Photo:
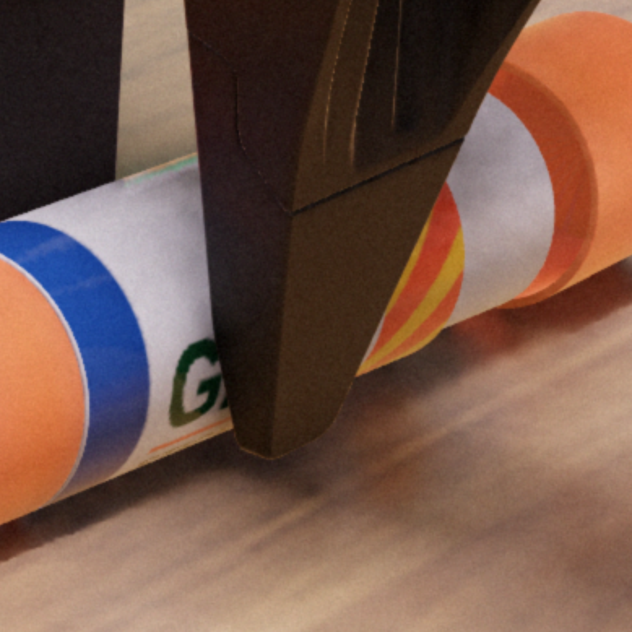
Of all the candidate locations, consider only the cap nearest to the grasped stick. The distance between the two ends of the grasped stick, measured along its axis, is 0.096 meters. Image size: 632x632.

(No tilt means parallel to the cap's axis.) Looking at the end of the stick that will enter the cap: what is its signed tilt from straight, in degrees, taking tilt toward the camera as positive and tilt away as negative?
4°
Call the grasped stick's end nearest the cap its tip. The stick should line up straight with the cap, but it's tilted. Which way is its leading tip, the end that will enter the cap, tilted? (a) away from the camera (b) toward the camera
b
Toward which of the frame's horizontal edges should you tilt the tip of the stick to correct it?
Toward the top edge
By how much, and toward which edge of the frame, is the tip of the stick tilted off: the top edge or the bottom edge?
2° toward the bottom edge
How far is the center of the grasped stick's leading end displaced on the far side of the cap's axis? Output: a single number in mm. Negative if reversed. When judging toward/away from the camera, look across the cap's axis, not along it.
0.4
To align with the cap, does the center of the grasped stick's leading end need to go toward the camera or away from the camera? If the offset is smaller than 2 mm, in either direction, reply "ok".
ok
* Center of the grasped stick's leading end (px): (459, 194)
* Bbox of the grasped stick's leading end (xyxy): [365, 79, 555, 308]
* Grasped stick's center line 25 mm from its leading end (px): (316, 250)
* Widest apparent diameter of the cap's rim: 241 px
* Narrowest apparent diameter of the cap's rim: 198 px
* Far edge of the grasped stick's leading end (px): (377, 232)
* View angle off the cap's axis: 34 degrees
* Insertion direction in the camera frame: [0.49, -0.28, 0.82]
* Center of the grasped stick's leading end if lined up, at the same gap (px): (462, 193)
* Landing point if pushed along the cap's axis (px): (483, 184)
